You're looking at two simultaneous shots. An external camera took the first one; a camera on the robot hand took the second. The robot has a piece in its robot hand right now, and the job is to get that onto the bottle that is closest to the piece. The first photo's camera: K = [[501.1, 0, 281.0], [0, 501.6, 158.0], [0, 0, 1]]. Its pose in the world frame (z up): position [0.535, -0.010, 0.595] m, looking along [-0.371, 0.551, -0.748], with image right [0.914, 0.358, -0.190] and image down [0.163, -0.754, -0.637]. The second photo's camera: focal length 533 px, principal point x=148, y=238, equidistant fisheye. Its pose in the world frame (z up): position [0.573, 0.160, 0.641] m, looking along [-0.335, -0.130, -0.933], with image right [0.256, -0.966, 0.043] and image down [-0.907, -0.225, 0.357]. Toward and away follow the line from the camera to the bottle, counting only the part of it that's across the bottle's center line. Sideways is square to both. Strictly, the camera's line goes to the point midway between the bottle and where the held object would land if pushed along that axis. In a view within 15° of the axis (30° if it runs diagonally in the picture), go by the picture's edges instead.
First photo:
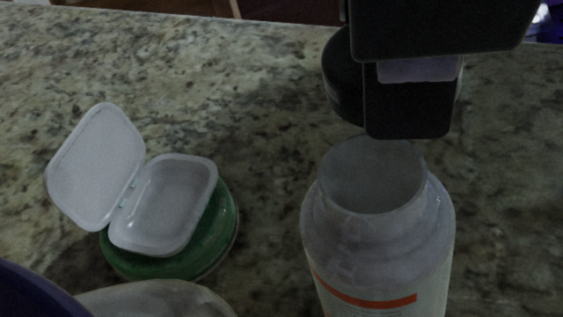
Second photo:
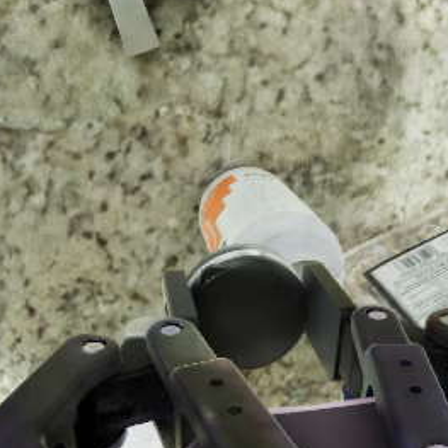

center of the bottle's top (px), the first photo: x=370, y=172
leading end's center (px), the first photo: x=391, y=85
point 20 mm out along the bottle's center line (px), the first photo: x=366, y=124
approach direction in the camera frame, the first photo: [0.19, 0.64, 0.75]
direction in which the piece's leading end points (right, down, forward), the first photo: [0.20, 0.66, 0.72]
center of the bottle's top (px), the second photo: x=303, y=300
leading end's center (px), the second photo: x=240, y=298
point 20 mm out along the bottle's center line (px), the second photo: x=320, y=328
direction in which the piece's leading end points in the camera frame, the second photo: [0.00, -0.37, 0.93]
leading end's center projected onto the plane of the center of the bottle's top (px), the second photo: x=234, y=285
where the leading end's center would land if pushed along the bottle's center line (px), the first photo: x=392, y=108

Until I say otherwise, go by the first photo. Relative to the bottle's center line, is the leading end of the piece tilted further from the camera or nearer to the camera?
nearer

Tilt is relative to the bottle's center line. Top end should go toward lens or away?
toward

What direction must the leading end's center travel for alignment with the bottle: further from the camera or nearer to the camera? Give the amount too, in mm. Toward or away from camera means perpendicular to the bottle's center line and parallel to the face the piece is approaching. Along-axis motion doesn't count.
nearer, 25.5 mm

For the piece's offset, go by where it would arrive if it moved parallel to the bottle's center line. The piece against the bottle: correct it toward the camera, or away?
toward the camera

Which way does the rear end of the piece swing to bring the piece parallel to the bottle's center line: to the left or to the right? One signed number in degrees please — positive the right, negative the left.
1

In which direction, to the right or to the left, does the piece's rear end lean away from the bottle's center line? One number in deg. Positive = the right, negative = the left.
-1
